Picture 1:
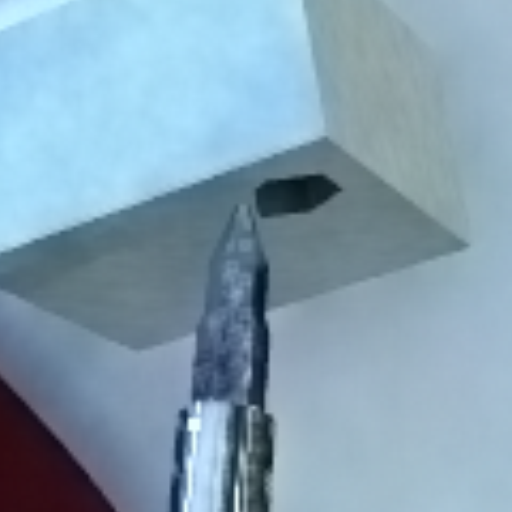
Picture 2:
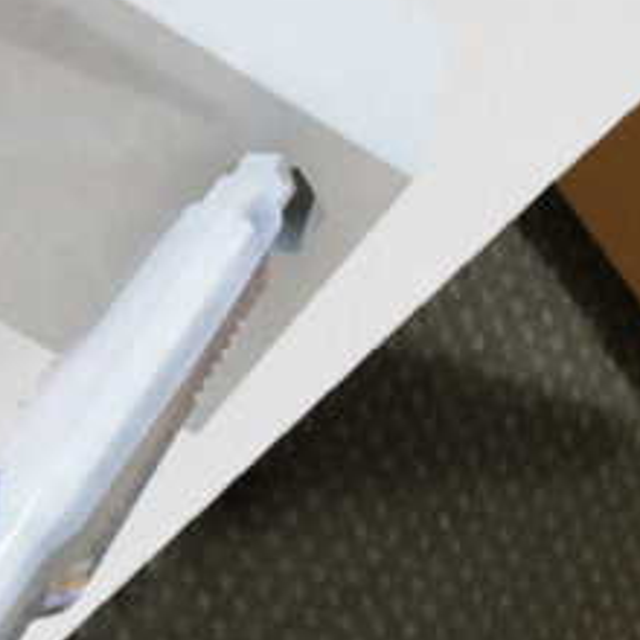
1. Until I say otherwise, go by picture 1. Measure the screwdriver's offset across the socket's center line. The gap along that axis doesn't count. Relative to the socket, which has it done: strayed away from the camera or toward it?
toward
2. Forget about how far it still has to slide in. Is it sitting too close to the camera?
Yes
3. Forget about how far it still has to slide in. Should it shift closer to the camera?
No
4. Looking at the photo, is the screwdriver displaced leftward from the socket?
Yes
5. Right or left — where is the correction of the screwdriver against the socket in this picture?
Right
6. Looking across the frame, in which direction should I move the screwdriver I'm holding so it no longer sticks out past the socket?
To the right.
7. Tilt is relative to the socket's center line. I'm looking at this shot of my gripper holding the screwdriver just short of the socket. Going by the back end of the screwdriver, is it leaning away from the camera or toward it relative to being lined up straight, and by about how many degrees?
Toward the camera, 5°
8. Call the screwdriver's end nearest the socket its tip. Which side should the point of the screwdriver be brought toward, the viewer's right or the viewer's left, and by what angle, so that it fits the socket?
The viewer's left, 12°
